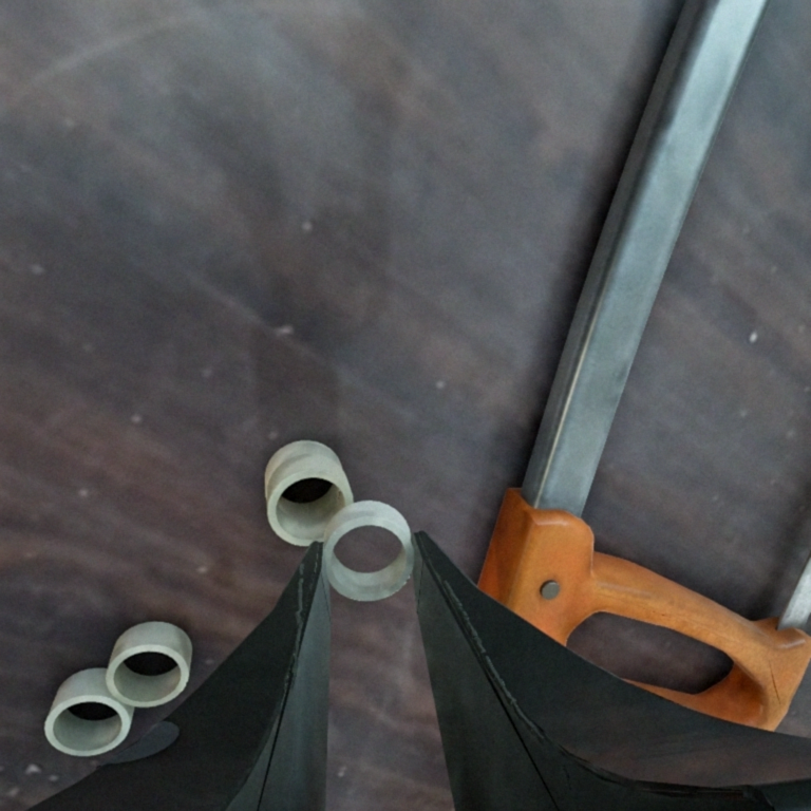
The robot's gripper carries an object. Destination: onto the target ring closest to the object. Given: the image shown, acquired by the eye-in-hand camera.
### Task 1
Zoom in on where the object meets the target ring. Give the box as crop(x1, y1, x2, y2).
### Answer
crop(240, 360, 560, 680)
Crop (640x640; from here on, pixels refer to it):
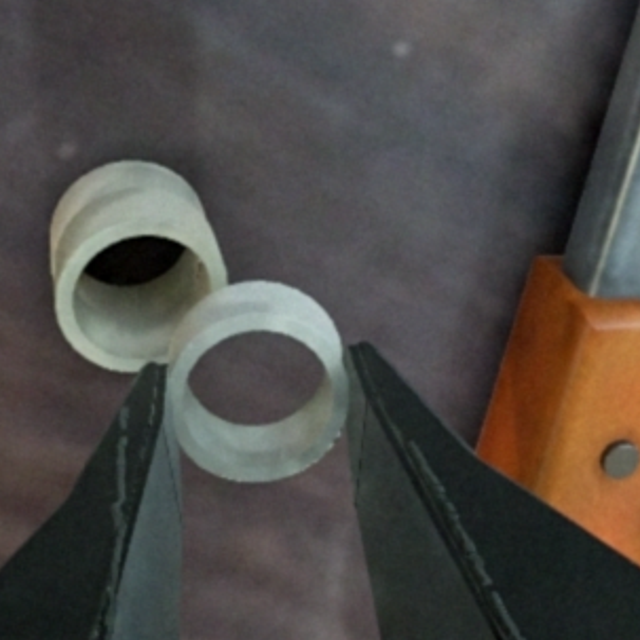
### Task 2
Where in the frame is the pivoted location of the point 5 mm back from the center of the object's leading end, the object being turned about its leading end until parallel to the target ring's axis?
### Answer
(262, 384)
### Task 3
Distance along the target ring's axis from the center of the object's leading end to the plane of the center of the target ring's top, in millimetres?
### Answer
7.3 mm
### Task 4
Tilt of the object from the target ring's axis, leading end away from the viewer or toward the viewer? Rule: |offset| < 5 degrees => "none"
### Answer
Away
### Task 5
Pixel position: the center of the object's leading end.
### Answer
(255, 362)
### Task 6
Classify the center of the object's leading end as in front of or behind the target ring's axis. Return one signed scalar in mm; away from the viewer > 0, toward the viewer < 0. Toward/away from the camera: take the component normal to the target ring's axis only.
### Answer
8.7
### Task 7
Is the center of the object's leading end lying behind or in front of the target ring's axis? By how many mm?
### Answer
Behind, 8.7 mm
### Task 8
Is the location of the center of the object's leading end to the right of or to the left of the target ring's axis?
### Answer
Right
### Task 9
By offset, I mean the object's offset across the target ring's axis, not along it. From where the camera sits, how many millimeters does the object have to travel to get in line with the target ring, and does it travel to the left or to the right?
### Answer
11.1 mm, to the left
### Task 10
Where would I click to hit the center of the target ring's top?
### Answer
(143, 297)
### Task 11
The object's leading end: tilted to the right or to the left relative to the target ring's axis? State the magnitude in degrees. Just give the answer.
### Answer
Right, 7 degrees
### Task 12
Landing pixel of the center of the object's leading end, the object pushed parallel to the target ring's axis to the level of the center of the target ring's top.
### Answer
(245, 331)
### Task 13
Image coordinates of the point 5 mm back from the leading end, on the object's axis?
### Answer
(256, 381)
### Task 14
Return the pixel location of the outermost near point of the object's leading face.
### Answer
(236, 282)
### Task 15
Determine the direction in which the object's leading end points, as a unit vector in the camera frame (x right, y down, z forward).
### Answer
[-0.10, -0.23, 0.97]
